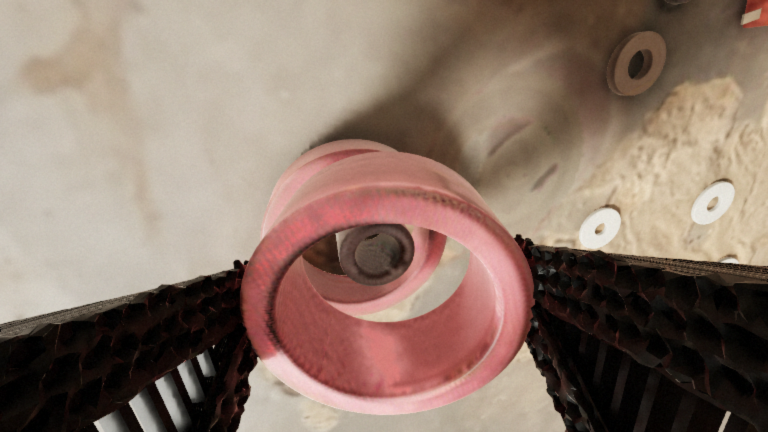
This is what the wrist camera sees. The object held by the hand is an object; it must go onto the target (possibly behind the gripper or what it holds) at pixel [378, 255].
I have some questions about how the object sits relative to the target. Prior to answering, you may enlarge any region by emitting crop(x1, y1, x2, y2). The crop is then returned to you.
crop(270, 102, 600, 432)
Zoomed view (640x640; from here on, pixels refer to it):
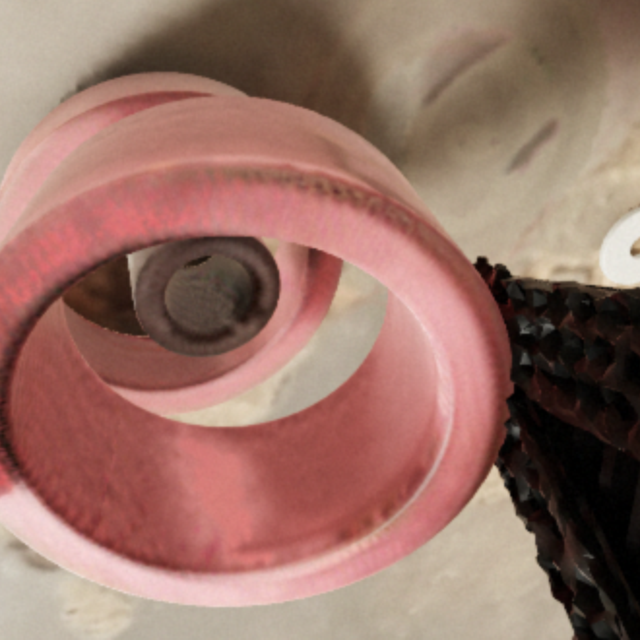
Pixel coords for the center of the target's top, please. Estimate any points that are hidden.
(210, 296)
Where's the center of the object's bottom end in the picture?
(225, 302)
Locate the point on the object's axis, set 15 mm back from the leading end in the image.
(226, 359)
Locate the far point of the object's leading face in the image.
(279, 450)
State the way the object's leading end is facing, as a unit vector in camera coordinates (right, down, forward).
[-0.01, -0.43, 0.90]
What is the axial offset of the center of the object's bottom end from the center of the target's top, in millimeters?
11
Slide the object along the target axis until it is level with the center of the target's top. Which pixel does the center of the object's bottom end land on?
(212, 270)
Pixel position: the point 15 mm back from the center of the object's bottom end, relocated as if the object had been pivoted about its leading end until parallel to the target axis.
(246, 356)
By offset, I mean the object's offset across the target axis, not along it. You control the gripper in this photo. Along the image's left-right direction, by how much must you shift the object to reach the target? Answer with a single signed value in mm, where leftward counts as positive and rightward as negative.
+2 mm
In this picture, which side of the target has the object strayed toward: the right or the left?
It has strayed toward the right.
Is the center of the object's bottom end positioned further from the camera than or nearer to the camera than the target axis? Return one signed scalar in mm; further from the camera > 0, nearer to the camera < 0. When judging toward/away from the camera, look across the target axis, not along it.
-5
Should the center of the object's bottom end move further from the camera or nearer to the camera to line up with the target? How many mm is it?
5 mm further
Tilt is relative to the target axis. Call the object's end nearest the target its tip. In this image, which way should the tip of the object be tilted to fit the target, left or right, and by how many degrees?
Left, 11 degrees
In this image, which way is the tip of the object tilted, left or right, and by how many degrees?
Right, 11 degrees
